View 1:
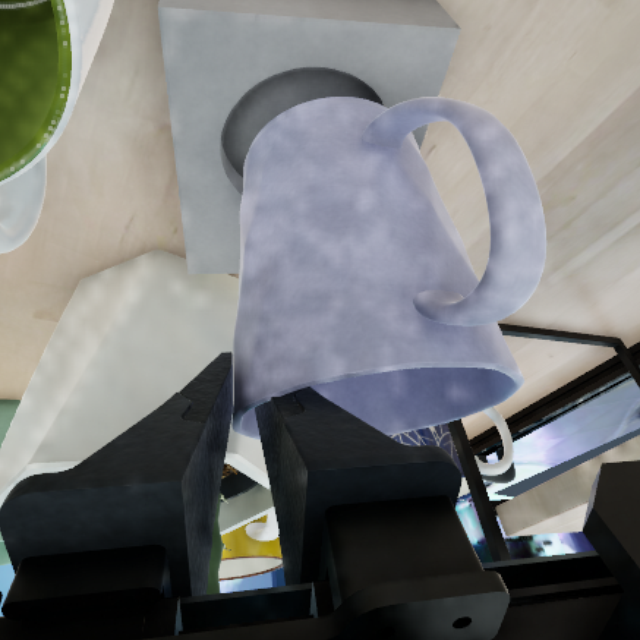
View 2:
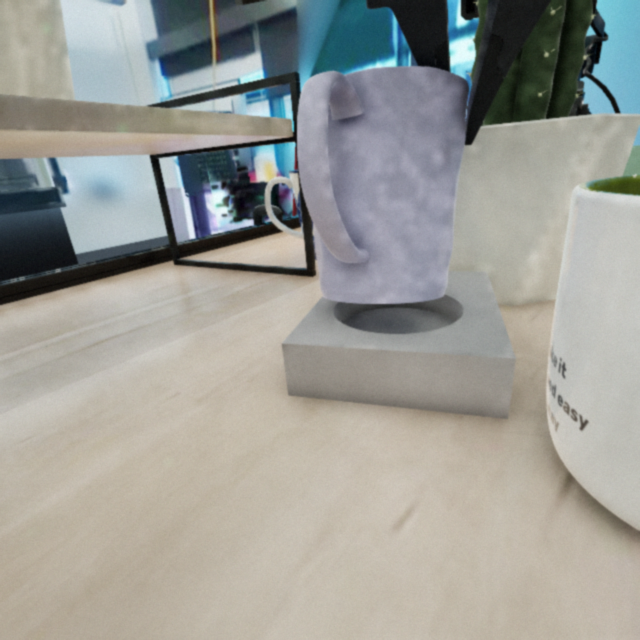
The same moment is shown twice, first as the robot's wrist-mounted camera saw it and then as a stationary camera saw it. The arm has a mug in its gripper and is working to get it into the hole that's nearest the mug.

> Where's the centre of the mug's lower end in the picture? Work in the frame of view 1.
[329, 164]
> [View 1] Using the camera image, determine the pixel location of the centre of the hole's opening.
[307, 151]
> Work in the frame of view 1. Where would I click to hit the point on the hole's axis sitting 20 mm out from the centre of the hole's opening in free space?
[314, 181]
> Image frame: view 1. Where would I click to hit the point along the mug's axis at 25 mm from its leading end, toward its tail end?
[338, 212]
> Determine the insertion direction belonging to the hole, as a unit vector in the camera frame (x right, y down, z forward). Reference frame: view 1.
[-0.12, -0.73, 0.67]
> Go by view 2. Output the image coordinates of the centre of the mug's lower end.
[382, 294]
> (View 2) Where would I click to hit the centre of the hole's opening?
[396, 307]
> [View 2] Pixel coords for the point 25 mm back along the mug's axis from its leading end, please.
[382, 249]
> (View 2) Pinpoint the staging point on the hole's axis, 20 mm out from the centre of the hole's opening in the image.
[396, 273]
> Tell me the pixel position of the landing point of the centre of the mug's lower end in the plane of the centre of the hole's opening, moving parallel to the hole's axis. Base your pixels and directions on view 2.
[382, 306]
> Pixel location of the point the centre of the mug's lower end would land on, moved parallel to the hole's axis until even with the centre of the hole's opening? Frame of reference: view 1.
[326, 153]
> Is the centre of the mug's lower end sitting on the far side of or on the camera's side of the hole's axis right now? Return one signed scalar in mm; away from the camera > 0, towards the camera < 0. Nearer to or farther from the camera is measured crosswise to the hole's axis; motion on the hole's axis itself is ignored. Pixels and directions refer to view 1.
3.3
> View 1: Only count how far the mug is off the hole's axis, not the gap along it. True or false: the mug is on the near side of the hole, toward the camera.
False
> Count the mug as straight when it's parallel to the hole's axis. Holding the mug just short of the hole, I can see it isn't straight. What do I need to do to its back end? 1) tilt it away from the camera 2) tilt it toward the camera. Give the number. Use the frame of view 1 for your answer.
2
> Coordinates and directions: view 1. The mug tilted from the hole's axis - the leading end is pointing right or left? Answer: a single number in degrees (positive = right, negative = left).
2.7
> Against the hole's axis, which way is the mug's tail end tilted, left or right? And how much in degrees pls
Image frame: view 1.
2.7° left
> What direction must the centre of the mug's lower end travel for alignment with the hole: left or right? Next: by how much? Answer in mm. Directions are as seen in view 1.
7.4 mm left
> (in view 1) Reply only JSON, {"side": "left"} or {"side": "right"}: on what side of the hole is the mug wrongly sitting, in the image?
{"side": "right"}
